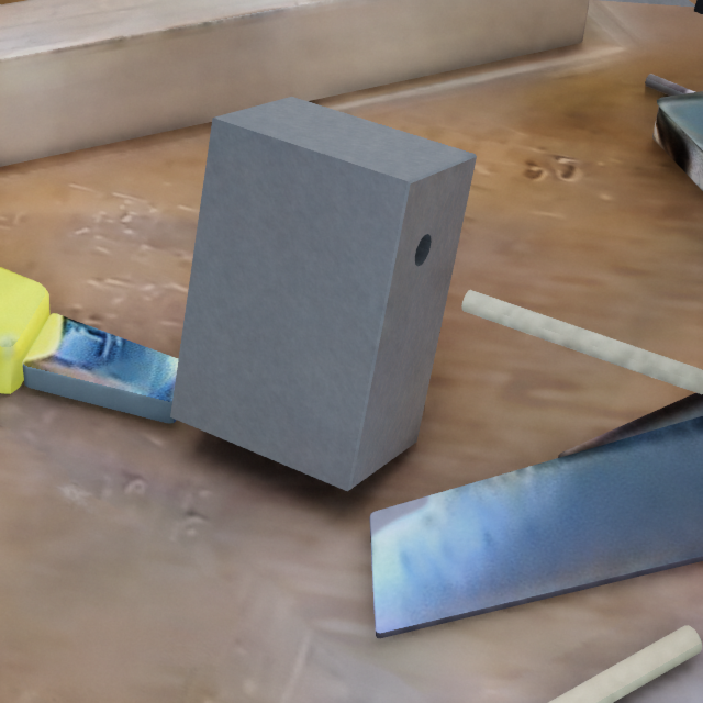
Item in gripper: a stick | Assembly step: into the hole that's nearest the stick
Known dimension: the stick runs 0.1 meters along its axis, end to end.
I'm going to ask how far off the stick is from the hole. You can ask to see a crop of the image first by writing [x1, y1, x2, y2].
[380, 140, 620, 380]
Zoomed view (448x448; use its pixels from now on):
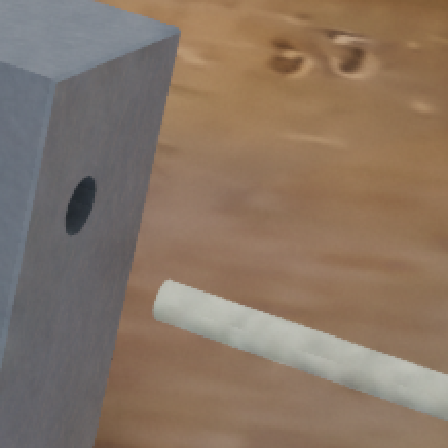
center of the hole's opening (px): [80, 206]
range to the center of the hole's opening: 34.4 cm
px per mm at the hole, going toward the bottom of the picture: 8.7
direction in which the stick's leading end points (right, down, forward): [-0.86, -0.32, 0.39]
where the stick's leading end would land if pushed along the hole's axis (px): [63, 264]
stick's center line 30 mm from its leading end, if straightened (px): [407, 386]
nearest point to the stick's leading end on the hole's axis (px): [180, 240]
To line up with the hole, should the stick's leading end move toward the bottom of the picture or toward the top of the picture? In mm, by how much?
up, 7 mm
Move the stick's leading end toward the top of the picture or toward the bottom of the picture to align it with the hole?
up
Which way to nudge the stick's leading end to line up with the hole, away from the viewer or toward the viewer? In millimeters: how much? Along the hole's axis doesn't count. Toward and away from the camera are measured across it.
toward, 1 mm
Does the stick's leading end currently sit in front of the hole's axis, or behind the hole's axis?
behind
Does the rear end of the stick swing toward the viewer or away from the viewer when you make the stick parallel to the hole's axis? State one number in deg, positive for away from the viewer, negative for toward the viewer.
0
